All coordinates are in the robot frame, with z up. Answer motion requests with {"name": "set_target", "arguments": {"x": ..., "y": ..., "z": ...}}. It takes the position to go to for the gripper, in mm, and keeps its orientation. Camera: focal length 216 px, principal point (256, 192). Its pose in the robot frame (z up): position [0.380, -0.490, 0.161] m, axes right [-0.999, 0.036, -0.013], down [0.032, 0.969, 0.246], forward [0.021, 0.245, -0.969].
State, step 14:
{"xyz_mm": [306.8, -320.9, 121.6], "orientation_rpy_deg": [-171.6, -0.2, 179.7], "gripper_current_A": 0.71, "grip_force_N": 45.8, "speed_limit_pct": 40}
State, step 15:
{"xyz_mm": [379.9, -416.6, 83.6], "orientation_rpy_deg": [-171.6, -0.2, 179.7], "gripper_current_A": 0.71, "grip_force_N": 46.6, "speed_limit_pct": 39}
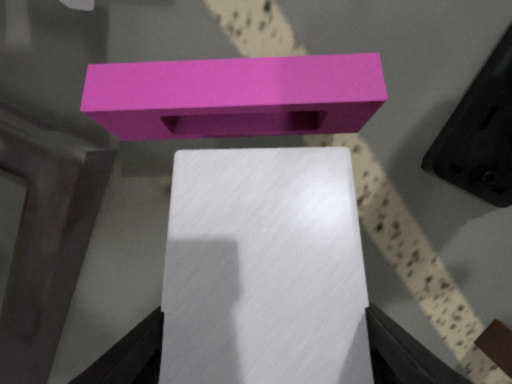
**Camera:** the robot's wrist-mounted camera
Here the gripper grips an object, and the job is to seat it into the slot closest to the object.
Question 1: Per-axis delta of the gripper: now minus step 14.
[73.1, -95.7, -38.0]
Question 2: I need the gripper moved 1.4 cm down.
{"name": "set_target", "arguments": {"x": 379.9, "y": -416.6, "z": 69.6}}
